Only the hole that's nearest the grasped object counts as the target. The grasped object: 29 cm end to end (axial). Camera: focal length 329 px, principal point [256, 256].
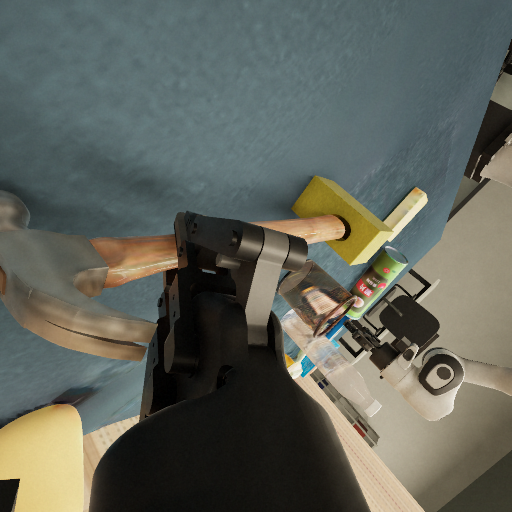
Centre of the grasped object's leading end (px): [333, 226]
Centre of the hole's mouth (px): [337, 227]
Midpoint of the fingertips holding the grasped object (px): [187, 242]
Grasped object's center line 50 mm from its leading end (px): [310, 230]
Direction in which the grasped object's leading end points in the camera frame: [0.62, -0.14, 0.77]
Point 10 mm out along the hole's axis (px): [333, 227]
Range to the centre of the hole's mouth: 36.5 cm
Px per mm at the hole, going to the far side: 0.9

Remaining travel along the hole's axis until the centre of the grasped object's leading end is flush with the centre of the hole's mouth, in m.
Can't tell exactly from this far: about 0.0020 to 0.0390 m. A closer look would help.
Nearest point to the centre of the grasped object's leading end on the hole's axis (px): [334, 227]
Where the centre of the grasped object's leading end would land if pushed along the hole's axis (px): [336, 226]

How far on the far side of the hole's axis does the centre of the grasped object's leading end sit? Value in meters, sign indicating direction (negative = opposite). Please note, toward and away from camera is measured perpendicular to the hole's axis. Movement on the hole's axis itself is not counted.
0.0009

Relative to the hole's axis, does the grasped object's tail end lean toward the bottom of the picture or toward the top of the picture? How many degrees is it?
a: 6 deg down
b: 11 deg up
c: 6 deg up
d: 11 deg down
a

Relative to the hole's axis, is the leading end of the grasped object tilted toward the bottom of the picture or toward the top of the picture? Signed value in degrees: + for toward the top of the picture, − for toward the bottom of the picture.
6

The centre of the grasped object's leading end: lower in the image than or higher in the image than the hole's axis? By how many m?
Higher, 0.0008 m

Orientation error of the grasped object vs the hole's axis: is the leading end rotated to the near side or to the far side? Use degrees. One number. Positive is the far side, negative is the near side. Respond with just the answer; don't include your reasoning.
-1
